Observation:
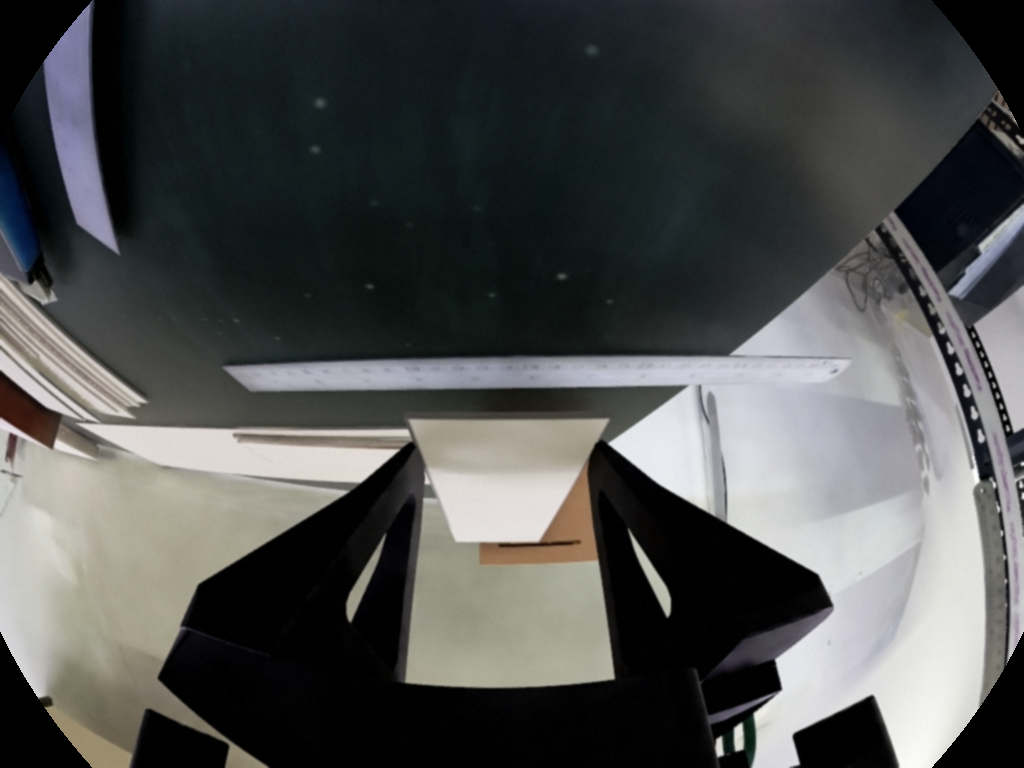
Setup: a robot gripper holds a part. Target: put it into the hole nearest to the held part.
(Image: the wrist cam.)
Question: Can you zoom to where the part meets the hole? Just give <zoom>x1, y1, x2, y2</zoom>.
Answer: <zoom>370, 360, 680, 670</zoom>
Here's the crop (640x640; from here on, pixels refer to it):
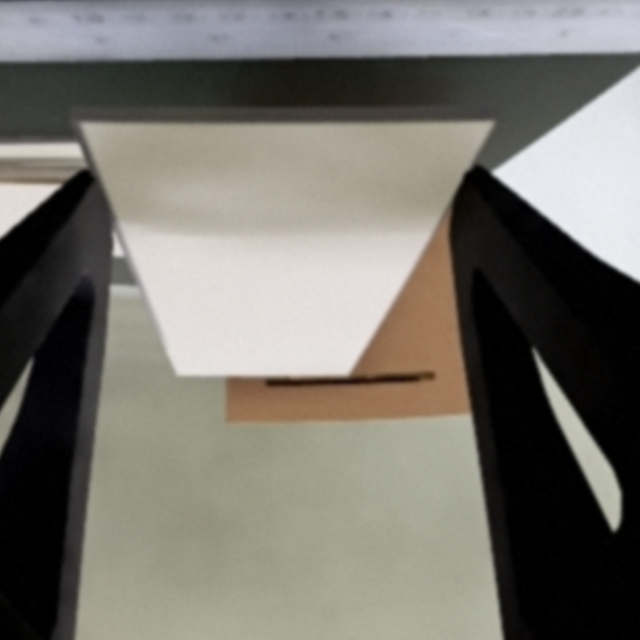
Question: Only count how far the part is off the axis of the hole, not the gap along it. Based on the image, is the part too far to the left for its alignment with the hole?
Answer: Yes
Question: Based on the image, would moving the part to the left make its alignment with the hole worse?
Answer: Yes
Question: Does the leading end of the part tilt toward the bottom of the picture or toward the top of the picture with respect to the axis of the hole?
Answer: down
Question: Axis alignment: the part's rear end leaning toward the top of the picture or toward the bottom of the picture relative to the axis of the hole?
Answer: up
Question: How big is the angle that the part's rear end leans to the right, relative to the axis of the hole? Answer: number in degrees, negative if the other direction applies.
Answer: 1
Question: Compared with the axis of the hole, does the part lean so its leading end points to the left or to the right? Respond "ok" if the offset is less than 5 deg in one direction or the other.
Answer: ok
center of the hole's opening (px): (351, 379)
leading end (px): (263, 373)
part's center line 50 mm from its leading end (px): (266, 336)
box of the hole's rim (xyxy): [265, 371, 435, 385]
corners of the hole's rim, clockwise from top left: (265, 377), (434, 371), (435, 379), (265, 385)
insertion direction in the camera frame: [-0.03, 0.44, 0.90]
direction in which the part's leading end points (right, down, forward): [-0.05, 0.55, 0.83]
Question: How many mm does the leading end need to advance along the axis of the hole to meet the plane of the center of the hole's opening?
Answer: Hard to tell from nearly end-on: roughly 0 to 10 mm. A side view would help.
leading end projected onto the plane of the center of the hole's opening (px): (263, 374)
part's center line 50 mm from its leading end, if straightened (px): (263, 361)
